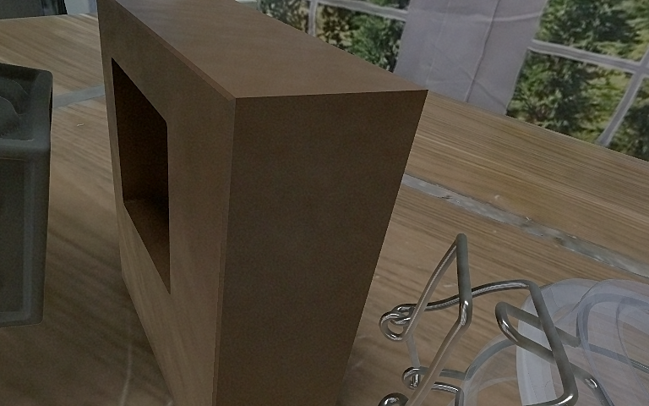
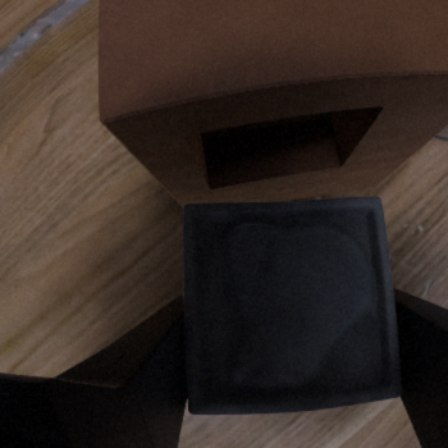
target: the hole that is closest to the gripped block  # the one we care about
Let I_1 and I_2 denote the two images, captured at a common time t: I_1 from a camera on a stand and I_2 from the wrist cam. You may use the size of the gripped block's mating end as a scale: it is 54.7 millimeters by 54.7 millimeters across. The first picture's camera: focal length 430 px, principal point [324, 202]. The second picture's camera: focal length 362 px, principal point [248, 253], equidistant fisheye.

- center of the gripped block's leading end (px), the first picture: [49, 190]
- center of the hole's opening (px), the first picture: [139, 172]
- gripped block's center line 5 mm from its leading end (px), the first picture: [28, 189]
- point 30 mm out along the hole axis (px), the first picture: [23, 187]
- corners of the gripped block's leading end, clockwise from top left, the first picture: [53, 70], [52, 148], [44, 326], [47, 215]
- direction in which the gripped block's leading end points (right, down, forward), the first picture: [0.84, 0.03, 0.54]
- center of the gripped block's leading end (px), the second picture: [278, 228]
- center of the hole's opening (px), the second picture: [281, 153]
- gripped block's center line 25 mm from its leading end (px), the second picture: [283, 302]
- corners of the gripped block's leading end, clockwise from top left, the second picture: [182, 201], [382, 193], [339, 245], [207, 252]
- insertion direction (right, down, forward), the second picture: [-0.18, -0.98, 0.08]
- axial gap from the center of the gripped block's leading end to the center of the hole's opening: 24 mm
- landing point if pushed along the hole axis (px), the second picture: [264, 161]
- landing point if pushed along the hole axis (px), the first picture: [135, 178]

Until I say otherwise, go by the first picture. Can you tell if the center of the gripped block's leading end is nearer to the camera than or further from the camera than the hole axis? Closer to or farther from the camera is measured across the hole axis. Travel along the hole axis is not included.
further

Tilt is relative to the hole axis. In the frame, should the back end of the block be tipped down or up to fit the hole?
down

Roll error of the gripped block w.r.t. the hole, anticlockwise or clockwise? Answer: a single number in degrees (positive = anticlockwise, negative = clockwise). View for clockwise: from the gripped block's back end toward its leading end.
-1

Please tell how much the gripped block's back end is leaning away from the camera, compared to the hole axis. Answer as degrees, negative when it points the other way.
2

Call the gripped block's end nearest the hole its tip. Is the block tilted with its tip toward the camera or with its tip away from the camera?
It's tilted 2° with its tip toward the camera.

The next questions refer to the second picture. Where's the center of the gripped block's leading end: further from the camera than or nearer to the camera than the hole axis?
further

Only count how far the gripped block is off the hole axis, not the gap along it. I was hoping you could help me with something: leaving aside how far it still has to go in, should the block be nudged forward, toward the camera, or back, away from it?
forward
